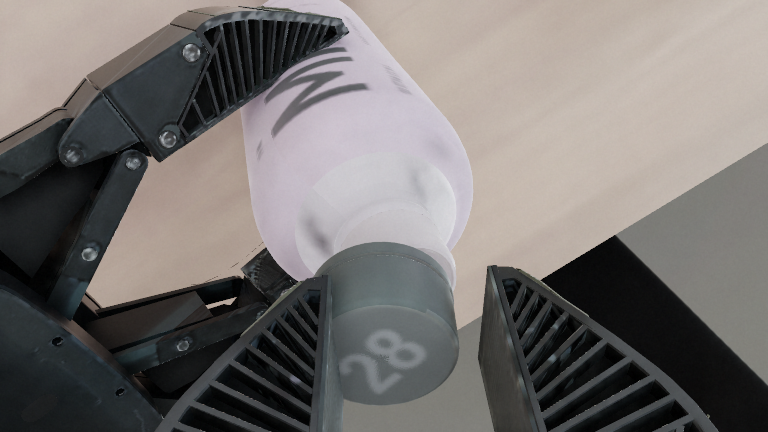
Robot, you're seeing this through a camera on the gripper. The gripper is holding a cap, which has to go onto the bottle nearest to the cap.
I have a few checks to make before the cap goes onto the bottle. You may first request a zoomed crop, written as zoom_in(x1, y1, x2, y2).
zoom_in(250, 182, 500, 432)
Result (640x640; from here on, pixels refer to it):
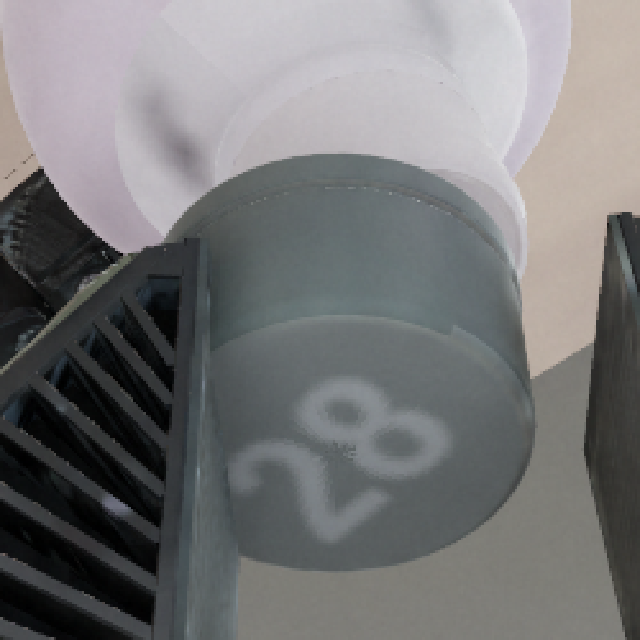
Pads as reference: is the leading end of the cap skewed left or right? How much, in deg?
0°
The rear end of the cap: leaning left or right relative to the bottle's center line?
left
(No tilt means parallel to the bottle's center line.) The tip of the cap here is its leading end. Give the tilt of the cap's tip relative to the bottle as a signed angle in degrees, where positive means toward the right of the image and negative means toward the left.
+12°
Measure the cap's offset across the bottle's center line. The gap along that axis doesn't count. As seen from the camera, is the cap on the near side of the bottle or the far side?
near
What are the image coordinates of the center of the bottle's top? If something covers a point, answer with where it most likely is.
[399, 275]
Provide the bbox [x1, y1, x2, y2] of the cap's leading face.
[149, 148, 517, 422]
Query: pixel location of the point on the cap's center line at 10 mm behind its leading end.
[336, 383]
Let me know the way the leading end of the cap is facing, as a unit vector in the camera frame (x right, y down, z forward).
[-0.03, -0.57, 0.82]
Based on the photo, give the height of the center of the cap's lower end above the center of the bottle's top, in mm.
3.9
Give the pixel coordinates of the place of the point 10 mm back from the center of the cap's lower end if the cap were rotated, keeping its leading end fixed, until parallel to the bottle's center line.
[365, 379]
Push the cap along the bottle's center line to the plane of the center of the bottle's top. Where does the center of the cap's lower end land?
[322, 265]
